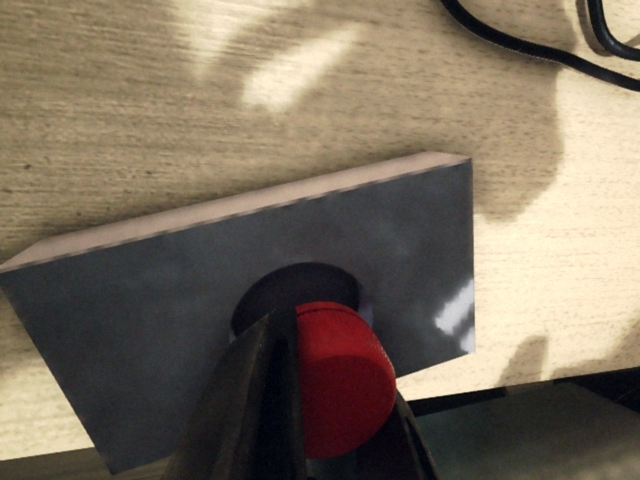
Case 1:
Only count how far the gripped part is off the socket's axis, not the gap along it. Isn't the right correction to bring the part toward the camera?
Yes
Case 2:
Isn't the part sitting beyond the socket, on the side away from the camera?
Yes
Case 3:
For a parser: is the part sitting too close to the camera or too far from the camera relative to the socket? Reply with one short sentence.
It is too far from the camera.
